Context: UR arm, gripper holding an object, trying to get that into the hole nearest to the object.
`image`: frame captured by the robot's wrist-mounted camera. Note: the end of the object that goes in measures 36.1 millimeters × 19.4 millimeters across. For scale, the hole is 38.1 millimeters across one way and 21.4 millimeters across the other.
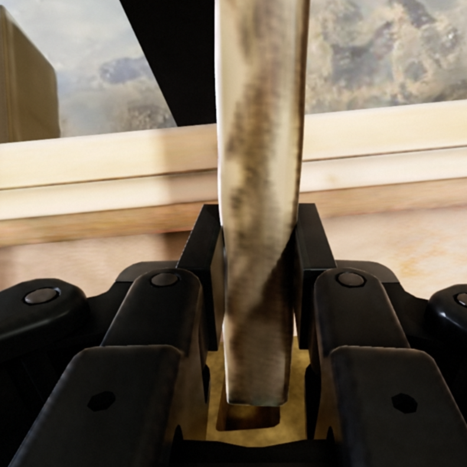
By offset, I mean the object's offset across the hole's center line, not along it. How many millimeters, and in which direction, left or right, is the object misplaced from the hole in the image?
4.7 mm, right
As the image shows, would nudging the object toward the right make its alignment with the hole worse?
Yes
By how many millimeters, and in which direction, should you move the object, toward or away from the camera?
4.3 mm away from the camera
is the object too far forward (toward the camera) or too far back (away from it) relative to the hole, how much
too far forward, 4.3 mm
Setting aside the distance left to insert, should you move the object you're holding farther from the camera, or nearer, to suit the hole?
Farther
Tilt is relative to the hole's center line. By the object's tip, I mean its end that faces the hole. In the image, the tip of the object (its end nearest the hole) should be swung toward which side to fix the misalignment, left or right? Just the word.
right
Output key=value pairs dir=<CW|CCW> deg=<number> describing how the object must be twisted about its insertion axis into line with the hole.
dir=CCW deg=3
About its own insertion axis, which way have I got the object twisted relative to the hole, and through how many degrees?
Clockwise, through 3 degrees.
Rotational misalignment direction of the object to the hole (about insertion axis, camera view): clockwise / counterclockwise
clockwise
